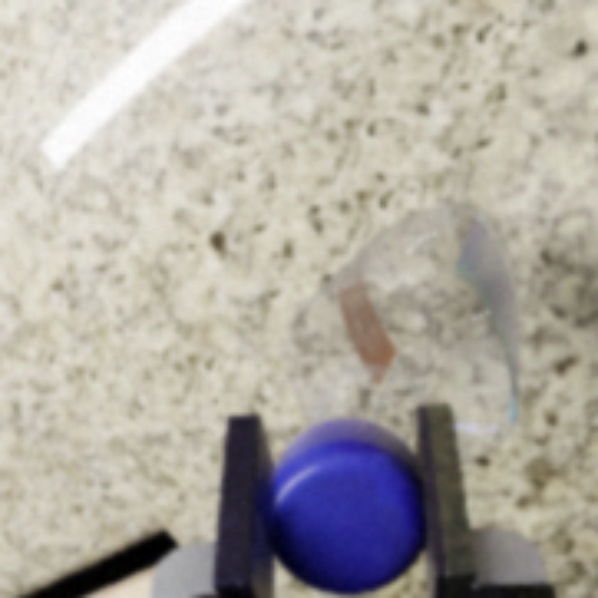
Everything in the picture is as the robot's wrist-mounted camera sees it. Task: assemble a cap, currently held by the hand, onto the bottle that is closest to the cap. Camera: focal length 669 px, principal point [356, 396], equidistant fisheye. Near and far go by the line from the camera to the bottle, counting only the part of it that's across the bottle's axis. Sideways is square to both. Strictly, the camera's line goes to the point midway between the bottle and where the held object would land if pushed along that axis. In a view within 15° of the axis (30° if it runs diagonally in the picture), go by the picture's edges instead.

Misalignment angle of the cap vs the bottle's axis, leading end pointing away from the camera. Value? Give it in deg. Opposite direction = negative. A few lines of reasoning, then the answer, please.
Leading end at [348, 490]
10 mm back along its center line: [347, 509]
If it were straight, that would be at [335, 518]
The difference has a component of 11.3 px closer to the camera
At about 4.14 px/mm, that's 11.3 / 4.14 = 2.7 mm
Its tail end leans asin(2.7 / 10) = 16° that way, so its leading end points farther from the camera
Final answer: 16
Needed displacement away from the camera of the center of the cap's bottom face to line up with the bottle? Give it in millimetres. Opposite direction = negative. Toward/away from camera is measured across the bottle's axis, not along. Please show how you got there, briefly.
Leading end at [348, 490], bottle at [374, 433]
Gap along the axis ≈ 25.9 mm
Pushed straight on, it lands at [374, 431]
Its miss has a component of 1.6 px closer to the camera
Scale that way ≈ 3.65 px/mm
Offset = 1.6 / 3.65 = 0.4 mm
Final answer: 0.4
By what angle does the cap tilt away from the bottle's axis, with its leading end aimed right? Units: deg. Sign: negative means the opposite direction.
-8
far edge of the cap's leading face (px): [322, 553]
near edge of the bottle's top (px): [398, 380]
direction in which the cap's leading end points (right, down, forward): [0.00, -0.23, 0.97]
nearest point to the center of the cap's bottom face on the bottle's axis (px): [347, 492]
